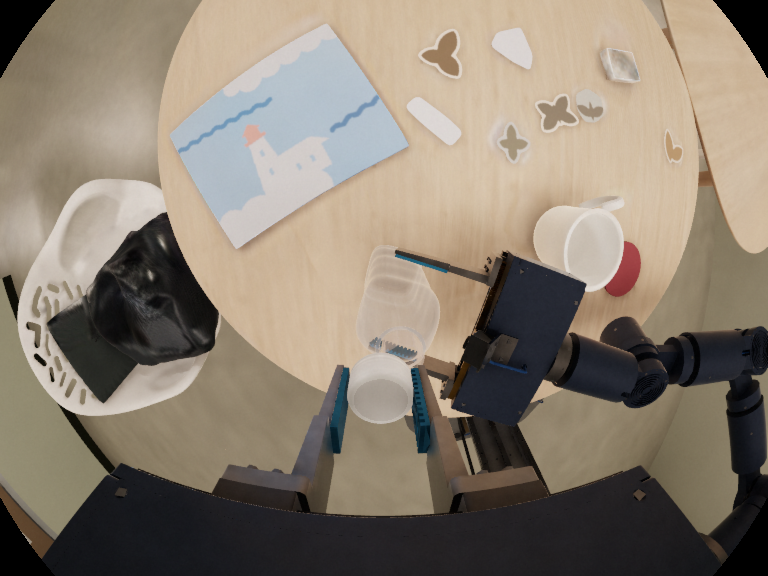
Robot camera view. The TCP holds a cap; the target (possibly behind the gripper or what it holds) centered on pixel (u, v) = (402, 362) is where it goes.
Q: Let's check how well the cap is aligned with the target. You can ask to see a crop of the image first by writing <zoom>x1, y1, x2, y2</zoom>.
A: <zoom>270, 290, 430, 450</zoom>
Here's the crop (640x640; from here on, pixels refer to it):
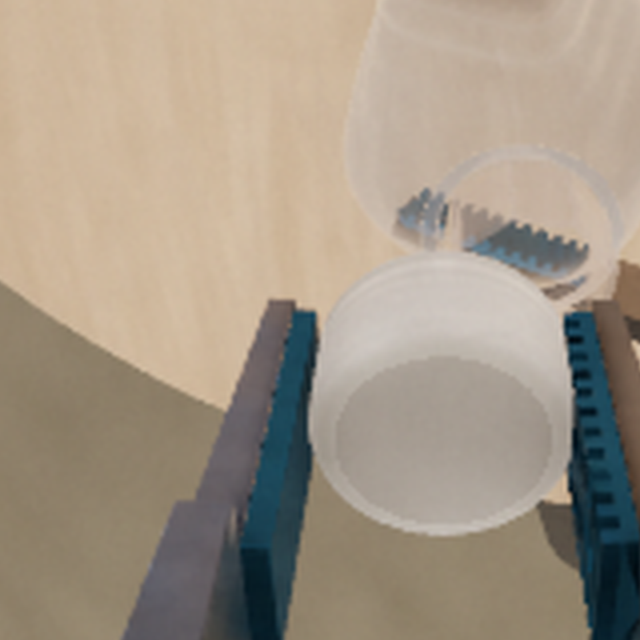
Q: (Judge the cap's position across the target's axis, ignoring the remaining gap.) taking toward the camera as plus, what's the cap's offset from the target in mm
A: +5.3 mm
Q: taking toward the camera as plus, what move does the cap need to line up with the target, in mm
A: -5.3 mm
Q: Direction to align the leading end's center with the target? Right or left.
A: right
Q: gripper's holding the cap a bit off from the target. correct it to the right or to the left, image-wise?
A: to the right
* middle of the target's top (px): [529, 289]
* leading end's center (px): [443, 346]
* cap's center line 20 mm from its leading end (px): [443, 436]
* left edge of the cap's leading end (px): [326, 351]
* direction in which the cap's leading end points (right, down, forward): [-0.01, -0.29, 0.96]
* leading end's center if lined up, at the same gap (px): [538, 373]
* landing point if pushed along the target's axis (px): [444, 264]
